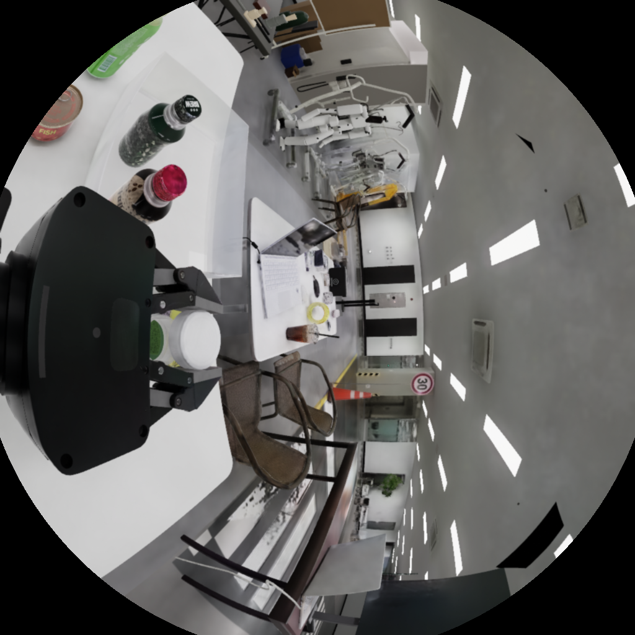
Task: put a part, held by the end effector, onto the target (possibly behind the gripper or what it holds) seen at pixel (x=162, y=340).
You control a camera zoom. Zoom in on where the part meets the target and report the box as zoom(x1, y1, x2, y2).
zoom(110, 290, 230, 410)
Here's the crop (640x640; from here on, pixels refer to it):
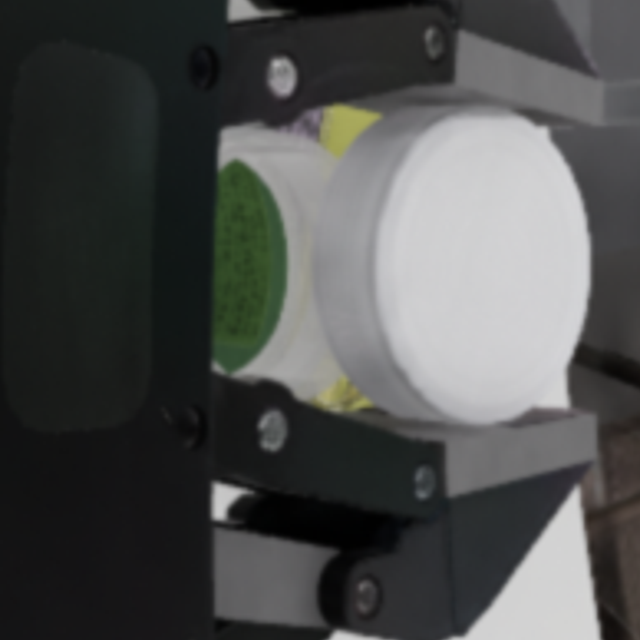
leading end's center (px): (429, 263)
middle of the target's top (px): (282, 269)
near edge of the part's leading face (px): (310, 256)
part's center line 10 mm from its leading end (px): (483, 265)
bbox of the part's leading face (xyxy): [310, 106, 531, 420]
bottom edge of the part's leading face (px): (429, 420)
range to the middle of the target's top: 17.1 cm
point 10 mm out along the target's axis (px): (326, 271)
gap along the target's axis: 18 mm
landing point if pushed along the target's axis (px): (344, 259)
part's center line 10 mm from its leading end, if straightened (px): (483, 265)
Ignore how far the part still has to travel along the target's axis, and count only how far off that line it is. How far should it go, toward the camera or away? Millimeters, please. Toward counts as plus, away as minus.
+11 mm
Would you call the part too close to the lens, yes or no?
No
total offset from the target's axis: 11 mm
